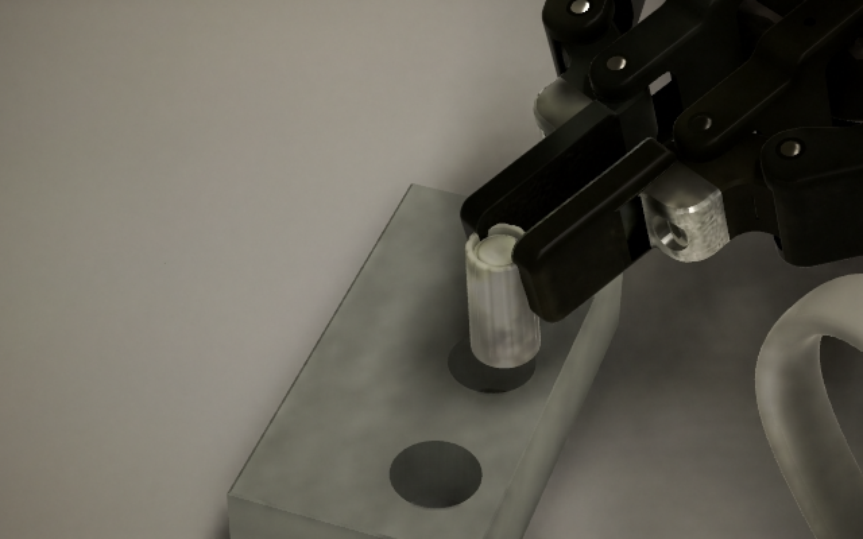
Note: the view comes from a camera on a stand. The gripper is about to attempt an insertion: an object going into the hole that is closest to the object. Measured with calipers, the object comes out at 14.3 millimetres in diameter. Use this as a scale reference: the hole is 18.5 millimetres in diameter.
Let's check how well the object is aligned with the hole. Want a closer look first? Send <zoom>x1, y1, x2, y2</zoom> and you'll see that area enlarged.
<zoom>320, 210, 620, 510</zoom>
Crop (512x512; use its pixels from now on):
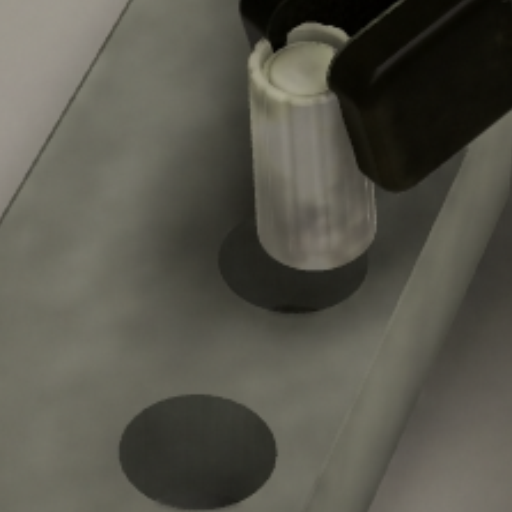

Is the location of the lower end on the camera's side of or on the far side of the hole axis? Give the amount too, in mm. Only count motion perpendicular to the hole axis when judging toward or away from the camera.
Camera's side, 7.1 mm

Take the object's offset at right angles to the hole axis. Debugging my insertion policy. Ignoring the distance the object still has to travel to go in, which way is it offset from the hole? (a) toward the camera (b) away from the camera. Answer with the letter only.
a

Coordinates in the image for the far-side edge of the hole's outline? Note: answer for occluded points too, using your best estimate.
[295, 208]

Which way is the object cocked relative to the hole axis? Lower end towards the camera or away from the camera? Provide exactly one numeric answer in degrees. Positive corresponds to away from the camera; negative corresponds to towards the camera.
+4

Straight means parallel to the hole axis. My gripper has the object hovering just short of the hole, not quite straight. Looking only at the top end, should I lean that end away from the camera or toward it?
Away from the camera.

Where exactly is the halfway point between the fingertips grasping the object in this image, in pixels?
[314, 98]

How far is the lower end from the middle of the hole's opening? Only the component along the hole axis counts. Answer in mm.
12.3 mm

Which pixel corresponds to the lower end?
[316, 227]

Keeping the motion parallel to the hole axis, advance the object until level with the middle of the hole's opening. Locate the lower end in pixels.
[313, 301]

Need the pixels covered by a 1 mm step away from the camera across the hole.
5.6

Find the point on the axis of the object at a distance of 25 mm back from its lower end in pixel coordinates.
[306, 79]

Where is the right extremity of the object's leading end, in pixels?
[376, 227]

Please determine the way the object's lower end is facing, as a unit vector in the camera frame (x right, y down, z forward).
[0.07, 0.70, 0.71]

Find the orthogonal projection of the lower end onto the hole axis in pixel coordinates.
[295, 186]

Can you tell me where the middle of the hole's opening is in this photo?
[293, 260]

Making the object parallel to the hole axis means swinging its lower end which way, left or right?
Left

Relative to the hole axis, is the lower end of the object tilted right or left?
Right
